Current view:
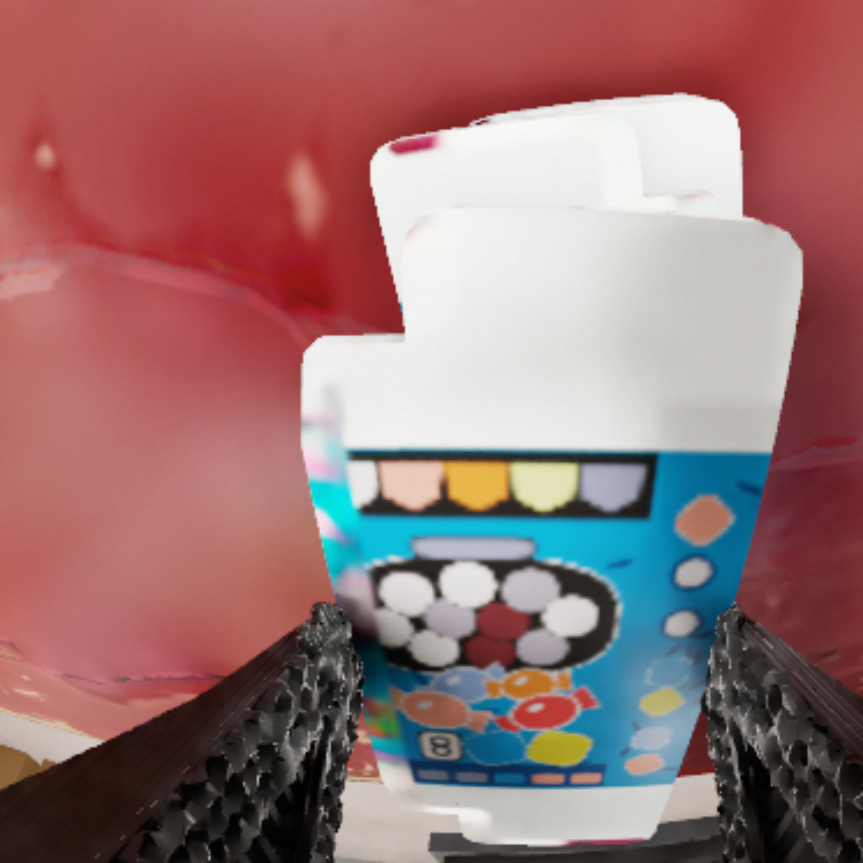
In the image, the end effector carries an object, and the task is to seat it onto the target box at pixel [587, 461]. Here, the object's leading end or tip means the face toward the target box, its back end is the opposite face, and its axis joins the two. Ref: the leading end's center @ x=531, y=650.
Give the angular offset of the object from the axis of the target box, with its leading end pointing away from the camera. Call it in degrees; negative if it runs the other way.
7
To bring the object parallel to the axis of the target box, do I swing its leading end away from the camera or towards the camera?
Towards
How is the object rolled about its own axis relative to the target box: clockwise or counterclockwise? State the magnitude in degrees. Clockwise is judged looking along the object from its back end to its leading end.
9° clockwise
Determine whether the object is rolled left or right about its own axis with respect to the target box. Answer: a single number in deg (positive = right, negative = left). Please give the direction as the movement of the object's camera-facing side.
9
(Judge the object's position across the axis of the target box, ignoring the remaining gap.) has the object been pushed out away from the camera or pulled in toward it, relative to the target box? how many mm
pushed out away from the camera, 4.9 mm
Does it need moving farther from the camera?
No.
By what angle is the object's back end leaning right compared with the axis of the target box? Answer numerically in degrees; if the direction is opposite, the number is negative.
1
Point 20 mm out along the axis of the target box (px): x=593, y=529
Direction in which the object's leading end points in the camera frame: [0.01, -0.43, 0.90]
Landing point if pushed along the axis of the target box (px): x=533, y=481
